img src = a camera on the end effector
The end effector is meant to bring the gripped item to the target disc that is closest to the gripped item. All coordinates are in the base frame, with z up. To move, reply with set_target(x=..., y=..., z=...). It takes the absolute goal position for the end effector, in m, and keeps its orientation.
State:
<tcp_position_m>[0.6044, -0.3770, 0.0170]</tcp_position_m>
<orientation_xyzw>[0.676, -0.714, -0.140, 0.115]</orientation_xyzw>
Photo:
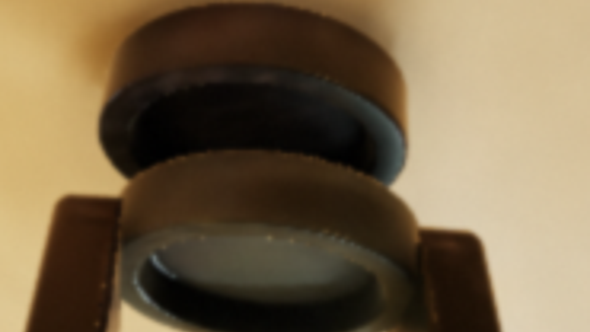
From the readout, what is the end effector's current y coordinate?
-0.3770 m
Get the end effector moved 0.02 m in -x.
set_target(x=0.5844, y=-0.3770, z=0.0170)
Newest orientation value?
[0.676, -0.714, -0.140, 0.115]
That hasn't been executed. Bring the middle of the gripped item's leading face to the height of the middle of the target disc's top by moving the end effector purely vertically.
set_target(x=0.6044, y=-0.3770, z=0.0122)
